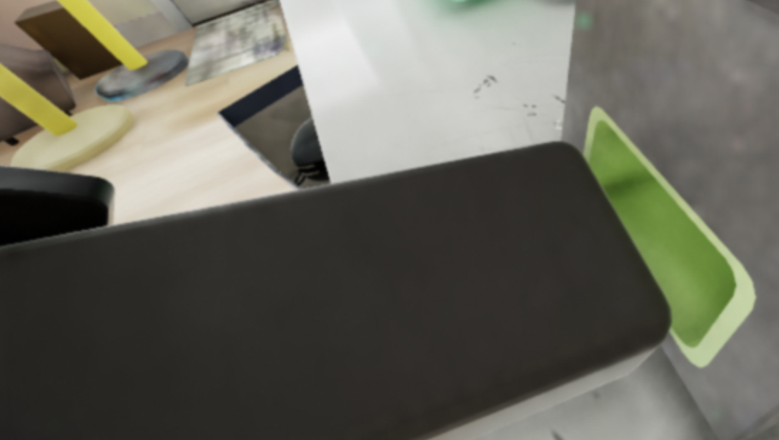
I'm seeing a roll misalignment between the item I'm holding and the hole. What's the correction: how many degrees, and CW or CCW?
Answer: 8° CCW
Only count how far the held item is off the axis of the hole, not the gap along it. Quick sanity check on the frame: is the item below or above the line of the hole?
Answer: Below
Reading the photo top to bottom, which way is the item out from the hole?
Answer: Toward the bottom
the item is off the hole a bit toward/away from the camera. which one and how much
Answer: away, 4 mm
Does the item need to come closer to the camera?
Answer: Yes.
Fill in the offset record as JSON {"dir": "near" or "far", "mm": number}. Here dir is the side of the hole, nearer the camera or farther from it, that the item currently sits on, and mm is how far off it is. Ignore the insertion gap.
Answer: {"dir": "far", "mm": 4}
